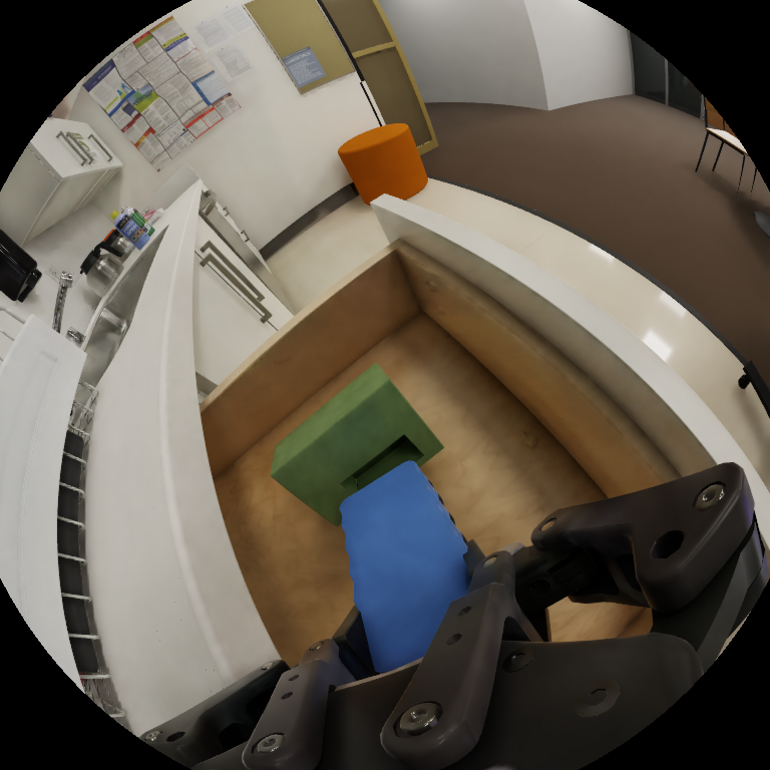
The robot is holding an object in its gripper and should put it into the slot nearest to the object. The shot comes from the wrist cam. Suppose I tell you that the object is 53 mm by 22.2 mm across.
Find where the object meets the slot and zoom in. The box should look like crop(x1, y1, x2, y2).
crop(260, 430, 530, 700)
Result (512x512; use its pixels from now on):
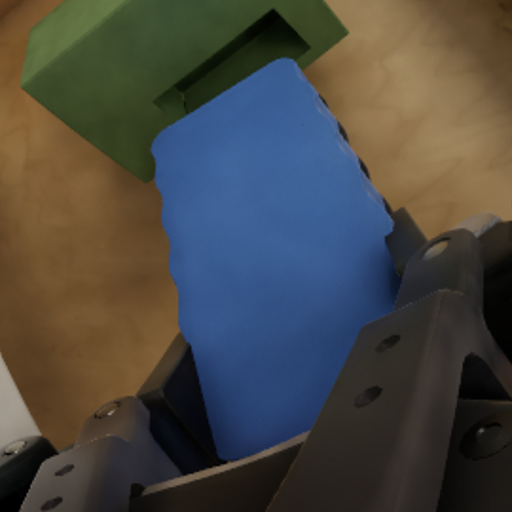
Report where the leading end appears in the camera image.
(236, 116)
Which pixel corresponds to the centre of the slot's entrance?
(232, 75)
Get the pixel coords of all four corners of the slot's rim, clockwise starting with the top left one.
(151, 101), (274, 6), (311, 48), (193, 136)
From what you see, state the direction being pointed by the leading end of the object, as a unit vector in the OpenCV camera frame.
[-0.21, -0.29, 0.93]
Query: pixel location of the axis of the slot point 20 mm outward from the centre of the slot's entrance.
(246, 110)
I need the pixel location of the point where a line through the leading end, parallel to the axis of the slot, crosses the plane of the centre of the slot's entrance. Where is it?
(222, 78)
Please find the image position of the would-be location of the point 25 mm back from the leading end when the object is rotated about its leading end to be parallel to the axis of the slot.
(256, 169)
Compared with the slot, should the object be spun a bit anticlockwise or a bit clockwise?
anticlockwise
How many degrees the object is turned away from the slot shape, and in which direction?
6° clockwise
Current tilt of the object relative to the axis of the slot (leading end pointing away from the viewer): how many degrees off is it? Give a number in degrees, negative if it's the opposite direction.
2
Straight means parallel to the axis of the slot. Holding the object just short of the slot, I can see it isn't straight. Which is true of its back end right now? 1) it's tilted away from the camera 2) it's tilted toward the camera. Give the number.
2
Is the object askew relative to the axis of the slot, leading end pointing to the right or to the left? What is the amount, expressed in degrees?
1 degree right
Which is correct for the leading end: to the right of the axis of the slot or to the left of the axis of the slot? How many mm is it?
3.6 mm left
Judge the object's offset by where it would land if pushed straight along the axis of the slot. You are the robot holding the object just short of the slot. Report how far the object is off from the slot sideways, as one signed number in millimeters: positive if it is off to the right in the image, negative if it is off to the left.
-3.6 mm
